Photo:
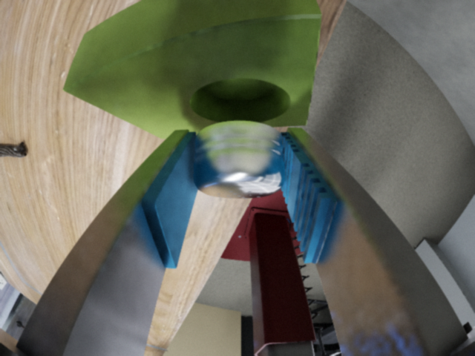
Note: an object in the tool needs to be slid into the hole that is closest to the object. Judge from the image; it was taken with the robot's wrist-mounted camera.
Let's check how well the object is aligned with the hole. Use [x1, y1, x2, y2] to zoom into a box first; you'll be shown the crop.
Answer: [150, 20, 360, 230]
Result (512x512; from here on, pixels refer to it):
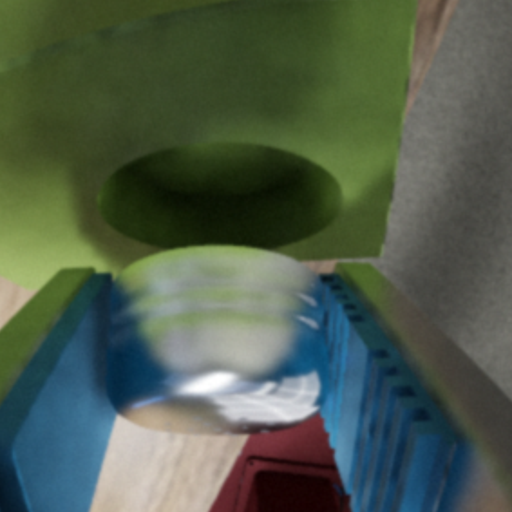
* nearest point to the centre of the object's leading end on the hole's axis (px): (221, 286)
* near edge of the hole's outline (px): (220, 141)
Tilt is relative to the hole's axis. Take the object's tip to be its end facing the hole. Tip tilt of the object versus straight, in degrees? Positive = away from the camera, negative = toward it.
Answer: +7°
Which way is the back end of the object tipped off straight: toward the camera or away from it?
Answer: The back end is tipped toward the camera.
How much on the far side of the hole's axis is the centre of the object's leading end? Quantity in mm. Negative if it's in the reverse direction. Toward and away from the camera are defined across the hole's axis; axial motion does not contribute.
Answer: 5.6
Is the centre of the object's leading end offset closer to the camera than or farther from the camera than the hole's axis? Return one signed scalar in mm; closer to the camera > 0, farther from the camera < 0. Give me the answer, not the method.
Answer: -5.6
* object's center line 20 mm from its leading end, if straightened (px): (218, 423)
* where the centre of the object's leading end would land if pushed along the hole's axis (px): (216, 224)
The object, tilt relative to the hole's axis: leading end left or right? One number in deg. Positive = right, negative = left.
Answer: 0
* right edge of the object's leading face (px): (322, 297)
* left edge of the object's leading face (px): (113, 298)
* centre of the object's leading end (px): (217, 297)
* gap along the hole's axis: 12.7 mm
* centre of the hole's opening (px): (220, 209)
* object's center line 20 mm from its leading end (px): (217, 421)
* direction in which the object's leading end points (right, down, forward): [0.00, -0.97, 0.24]
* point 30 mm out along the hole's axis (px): (223, 402)
